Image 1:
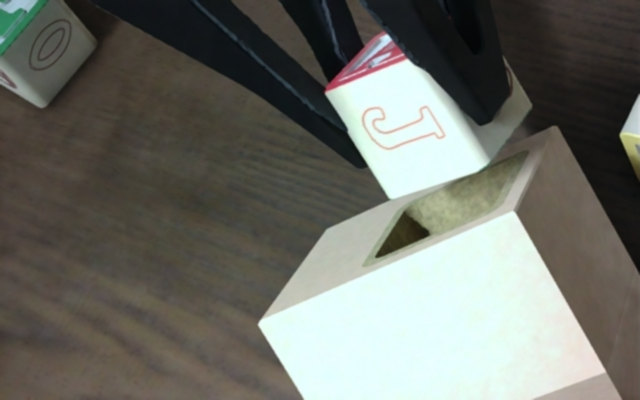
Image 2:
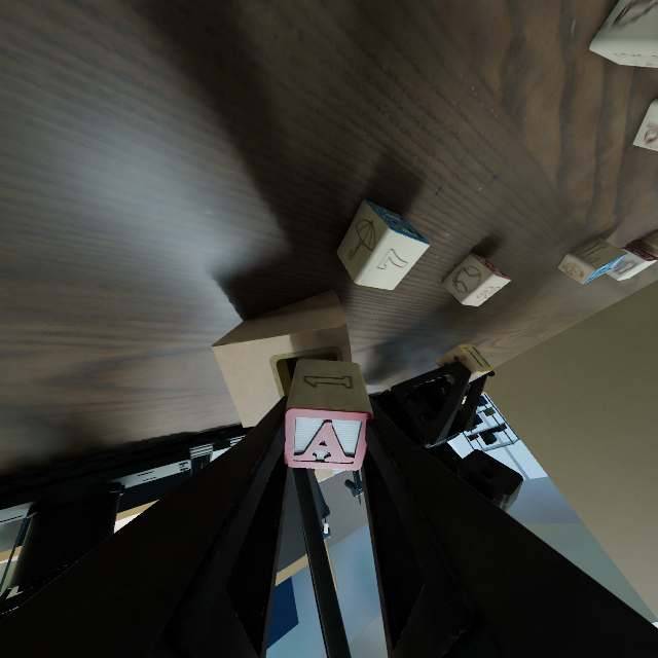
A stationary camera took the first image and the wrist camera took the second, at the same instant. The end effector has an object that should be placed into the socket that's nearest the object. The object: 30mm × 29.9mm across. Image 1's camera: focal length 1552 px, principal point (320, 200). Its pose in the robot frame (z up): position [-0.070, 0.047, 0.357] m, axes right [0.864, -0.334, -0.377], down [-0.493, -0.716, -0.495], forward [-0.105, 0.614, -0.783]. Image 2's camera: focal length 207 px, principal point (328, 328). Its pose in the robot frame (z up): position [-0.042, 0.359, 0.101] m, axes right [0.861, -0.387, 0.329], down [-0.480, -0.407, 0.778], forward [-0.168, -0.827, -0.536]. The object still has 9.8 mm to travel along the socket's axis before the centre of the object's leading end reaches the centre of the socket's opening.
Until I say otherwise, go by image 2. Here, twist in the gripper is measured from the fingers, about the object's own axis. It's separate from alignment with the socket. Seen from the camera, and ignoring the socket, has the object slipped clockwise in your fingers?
Yes

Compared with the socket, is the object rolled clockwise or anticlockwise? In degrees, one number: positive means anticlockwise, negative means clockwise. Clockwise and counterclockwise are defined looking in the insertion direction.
-15

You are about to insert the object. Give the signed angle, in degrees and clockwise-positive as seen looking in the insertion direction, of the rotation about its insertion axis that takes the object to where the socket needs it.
-15°

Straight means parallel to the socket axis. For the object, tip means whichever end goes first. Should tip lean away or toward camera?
away

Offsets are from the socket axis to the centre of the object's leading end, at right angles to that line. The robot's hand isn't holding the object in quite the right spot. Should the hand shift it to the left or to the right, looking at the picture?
It should shift it to the left.

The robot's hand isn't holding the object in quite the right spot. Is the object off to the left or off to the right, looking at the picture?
It's off to the right.

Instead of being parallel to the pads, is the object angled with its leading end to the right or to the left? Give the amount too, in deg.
0°

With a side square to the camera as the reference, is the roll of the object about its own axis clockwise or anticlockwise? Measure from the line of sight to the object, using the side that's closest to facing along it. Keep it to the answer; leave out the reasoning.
clockwise

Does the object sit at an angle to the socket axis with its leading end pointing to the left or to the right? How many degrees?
left, 1°

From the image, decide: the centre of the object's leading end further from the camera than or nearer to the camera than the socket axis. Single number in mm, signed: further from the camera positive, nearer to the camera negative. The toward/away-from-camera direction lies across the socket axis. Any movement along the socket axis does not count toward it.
-4.9

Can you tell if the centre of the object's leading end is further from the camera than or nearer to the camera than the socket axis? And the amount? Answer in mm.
nearer, 4.9 mm
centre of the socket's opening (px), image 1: (447, 207)
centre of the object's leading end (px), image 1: (461, 152)
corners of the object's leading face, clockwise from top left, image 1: (438, 137), (537, 102), (486, 169), (385, 203)
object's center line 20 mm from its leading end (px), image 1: (417, 81)
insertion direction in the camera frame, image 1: [0.50, 0.84, 0.20]
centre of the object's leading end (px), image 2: (326, 386)
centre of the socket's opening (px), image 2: (311, 382)
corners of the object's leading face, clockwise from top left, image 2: (296, 357), (361, 362), (352, 411), (294, 407)
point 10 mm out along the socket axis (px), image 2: (309, 393)
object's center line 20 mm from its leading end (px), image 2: (326, 419)
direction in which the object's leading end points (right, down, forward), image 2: [-0.01, -0.40, 0.92]
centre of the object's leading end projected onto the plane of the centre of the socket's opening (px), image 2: (326, 375)
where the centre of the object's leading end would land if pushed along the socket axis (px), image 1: (481, 188)

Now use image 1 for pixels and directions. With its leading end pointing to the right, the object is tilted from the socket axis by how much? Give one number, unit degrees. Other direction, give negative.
+2

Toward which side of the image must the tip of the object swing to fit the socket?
Left
